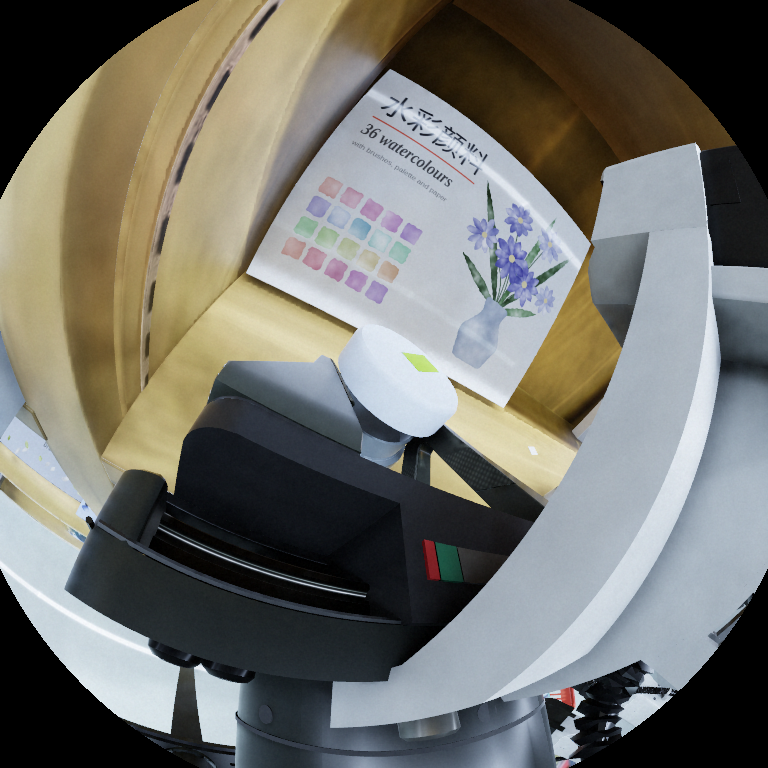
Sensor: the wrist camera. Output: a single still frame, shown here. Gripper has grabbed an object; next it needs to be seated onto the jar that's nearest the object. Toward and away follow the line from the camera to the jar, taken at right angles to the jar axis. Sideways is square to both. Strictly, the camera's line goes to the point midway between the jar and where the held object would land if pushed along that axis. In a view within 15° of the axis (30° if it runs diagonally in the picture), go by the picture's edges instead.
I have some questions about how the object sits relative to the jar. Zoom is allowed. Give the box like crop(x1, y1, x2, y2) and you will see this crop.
crop(260, 310, 470, 520)
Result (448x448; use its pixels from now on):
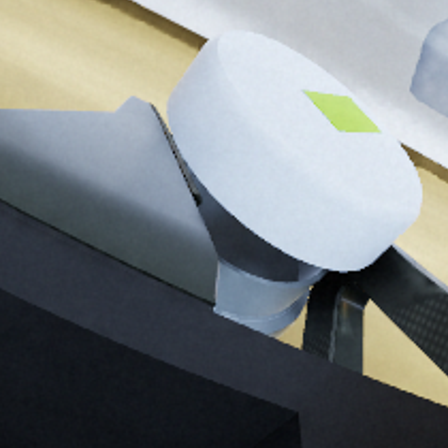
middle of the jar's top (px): (253,198)
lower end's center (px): (276,171)
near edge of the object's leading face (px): (231,221)
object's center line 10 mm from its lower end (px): (311,130)
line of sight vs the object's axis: 65.2 degrees
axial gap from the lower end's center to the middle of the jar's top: 12.5 mm
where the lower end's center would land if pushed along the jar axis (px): (240,212)
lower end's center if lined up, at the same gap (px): (289,157)

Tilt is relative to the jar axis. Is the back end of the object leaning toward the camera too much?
No

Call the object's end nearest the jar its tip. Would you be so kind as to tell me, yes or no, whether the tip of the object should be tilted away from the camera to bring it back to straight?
Yes

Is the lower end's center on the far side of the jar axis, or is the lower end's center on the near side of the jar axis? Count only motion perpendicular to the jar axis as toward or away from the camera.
near side
